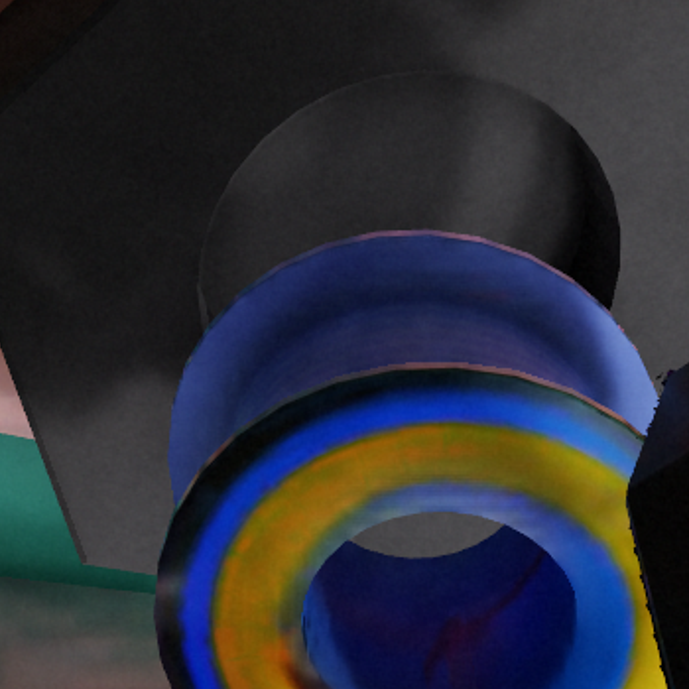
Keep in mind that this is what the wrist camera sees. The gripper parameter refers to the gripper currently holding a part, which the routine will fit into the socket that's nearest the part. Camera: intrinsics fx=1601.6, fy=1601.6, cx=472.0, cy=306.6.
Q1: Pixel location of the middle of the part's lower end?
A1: (416, 458)
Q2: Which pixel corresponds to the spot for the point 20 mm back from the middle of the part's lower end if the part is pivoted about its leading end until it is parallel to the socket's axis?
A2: (465, 602)
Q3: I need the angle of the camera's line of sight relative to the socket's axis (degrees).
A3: 29°
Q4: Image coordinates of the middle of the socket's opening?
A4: (414, 278)
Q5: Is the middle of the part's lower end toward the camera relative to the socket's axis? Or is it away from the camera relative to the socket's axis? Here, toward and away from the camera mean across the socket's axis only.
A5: away
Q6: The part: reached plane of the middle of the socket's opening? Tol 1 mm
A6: no
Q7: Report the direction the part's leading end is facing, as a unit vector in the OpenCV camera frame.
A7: [0.01, -0.46, 0.89]
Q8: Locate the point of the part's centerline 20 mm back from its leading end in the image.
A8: (404, 602)
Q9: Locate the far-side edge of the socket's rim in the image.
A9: (475, 447)
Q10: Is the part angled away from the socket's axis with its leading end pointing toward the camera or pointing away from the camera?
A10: away
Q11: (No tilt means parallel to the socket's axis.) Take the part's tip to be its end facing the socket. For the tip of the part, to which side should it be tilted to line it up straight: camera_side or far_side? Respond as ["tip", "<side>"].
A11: ["tip", "camera_side"]
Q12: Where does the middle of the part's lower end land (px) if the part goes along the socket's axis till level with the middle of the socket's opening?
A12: (365, 308)
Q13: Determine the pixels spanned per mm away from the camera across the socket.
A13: 8.6
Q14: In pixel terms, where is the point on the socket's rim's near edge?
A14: (344, 84)
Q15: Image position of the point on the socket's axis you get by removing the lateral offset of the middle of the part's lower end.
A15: (474, 423)
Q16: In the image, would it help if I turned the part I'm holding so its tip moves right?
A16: No
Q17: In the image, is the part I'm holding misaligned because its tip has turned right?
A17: Yes
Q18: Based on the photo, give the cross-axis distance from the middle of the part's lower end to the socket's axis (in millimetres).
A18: 6 mm
